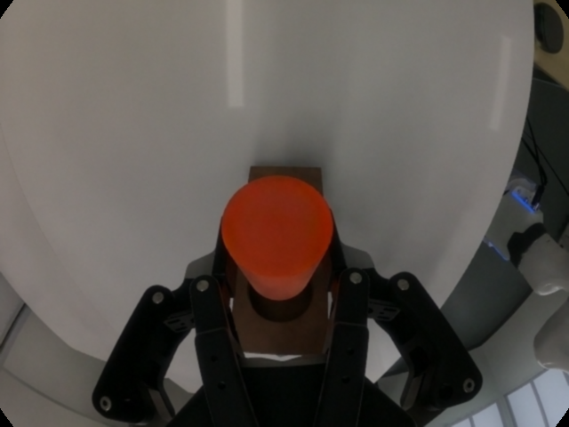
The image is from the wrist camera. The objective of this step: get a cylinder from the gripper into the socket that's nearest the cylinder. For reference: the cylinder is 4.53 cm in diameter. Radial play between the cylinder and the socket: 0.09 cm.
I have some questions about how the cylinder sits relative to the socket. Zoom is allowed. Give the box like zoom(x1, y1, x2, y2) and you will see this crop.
zoom(200, 160, 410, 370)
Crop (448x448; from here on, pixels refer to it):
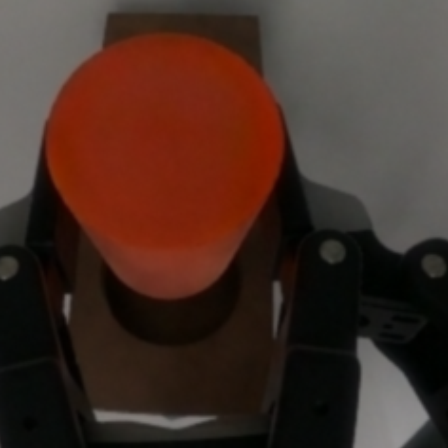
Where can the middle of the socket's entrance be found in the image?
(171, 275)
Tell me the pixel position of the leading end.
(168, 232)
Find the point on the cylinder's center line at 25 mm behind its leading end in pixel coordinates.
(167, 211)
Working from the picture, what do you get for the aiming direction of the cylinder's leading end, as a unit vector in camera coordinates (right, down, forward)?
[-0.01, 0.45, 0.89]
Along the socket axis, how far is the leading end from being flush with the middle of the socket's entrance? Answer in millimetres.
Hard to tell when looking along the axis: roughly 0 to 9 mm. A side view would help.
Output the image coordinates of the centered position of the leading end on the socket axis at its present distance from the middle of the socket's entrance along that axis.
(171, 274)
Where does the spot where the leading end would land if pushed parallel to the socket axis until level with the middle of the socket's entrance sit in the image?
(168, 234)
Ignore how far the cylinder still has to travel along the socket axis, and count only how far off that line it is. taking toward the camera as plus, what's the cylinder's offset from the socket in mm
-14 mm
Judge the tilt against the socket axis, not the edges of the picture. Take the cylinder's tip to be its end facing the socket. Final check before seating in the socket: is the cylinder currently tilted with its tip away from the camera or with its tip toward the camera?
It is tilted with its tip 4° away from the camera.
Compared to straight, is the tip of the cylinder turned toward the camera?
No
